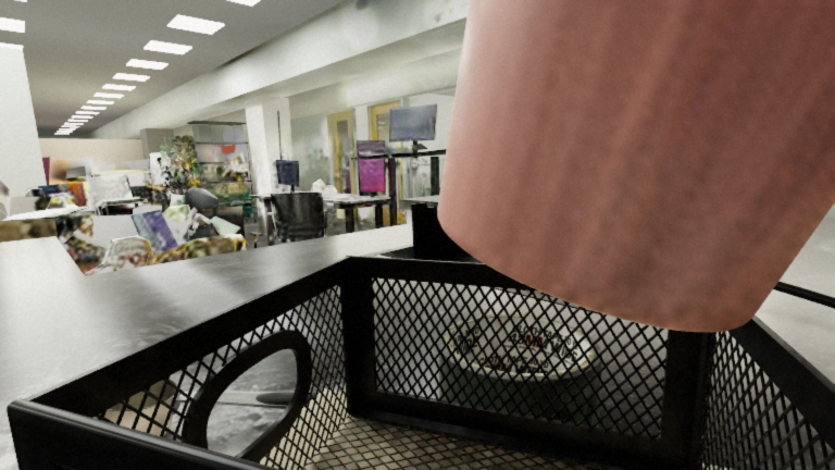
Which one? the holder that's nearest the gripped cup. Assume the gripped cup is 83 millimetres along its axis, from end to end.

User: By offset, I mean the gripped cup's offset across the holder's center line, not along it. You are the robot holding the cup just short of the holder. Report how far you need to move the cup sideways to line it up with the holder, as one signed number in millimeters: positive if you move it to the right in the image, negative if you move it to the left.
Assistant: -20.3 mm

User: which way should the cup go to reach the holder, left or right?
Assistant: left

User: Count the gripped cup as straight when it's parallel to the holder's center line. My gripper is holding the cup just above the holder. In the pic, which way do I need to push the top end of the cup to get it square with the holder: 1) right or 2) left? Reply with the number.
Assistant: 2

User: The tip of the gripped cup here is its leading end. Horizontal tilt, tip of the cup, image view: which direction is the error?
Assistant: Left

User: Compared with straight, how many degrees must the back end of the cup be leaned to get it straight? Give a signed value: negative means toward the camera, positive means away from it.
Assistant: +3°

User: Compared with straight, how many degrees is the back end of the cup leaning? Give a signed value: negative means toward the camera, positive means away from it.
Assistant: -3°

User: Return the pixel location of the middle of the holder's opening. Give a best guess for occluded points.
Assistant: (468, 322)

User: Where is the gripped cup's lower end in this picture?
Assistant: (574, 258)

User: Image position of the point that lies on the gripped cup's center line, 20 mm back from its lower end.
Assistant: (611, 159)

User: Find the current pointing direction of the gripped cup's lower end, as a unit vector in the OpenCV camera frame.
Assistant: [-0.23, 0.93, 0.29]

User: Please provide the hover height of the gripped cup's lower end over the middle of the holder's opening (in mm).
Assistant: 12.9

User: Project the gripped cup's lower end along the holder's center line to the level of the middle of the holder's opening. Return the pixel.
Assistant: (571, 321)

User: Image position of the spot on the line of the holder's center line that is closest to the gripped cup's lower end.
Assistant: (468, 260)
